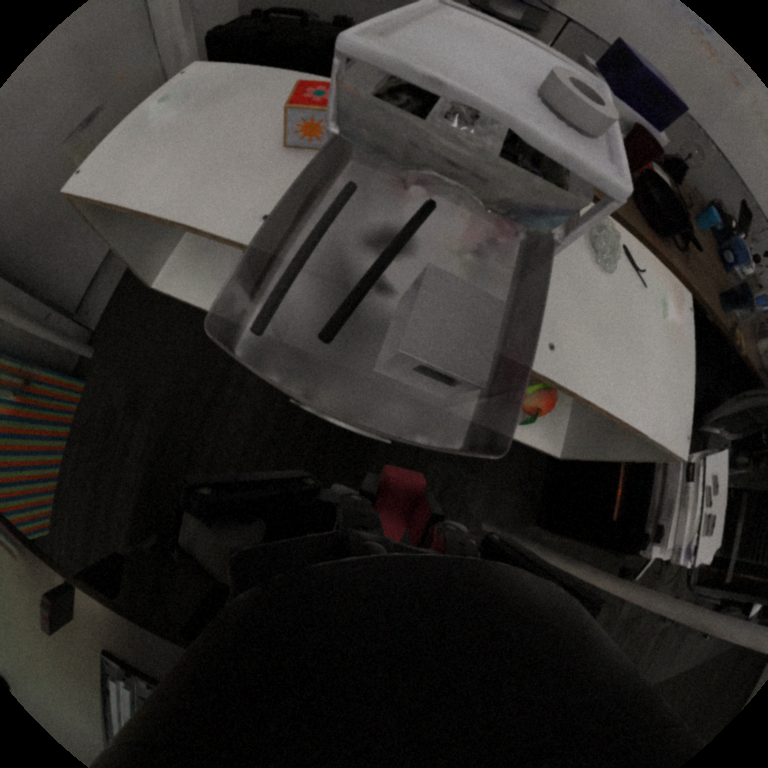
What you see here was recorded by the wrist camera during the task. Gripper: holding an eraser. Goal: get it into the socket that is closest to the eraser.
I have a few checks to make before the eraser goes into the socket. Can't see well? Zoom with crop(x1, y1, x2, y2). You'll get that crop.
crop(270, 310, 520, 560)
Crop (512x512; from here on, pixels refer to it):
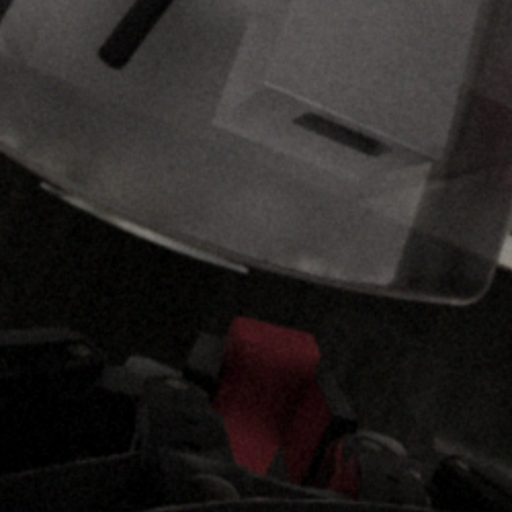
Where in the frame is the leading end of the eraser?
(278, 334)
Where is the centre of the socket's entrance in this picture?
(343, 135)
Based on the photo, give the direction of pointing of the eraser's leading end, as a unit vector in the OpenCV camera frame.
[0.32, -0.92, -0.23]
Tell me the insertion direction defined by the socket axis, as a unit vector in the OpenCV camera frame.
[0.33, -0.92, 0.21]
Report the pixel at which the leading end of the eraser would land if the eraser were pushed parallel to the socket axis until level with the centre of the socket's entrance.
(341, 144)
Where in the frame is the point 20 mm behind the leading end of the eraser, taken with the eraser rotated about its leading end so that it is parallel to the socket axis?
(252, 410)
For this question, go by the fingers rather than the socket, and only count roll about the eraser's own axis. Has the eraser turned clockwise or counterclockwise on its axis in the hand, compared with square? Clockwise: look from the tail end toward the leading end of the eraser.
Clockwise
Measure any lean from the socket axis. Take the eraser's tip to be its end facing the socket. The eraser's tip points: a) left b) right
b
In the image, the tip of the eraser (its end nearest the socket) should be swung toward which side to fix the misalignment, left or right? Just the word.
left
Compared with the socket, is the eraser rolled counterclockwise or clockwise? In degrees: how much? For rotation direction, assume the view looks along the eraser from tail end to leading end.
2 degrees counterclockwise
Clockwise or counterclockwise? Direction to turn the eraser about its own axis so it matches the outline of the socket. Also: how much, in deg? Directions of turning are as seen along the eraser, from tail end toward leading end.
2 degrees clockwise
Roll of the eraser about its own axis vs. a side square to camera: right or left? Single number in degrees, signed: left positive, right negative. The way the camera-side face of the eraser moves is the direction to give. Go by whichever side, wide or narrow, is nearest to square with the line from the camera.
-18
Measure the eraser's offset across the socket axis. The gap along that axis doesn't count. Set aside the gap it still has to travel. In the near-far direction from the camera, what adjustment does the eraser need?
Move it nearer the camera.
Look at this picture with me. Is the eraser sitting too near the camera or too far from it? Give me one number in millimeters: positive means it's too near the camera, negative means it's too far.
-8 mm
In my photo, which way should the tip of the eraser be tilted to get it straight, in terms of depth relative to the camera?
Away from the camera
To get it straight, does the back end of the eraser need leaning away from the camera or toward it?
Toward the camera
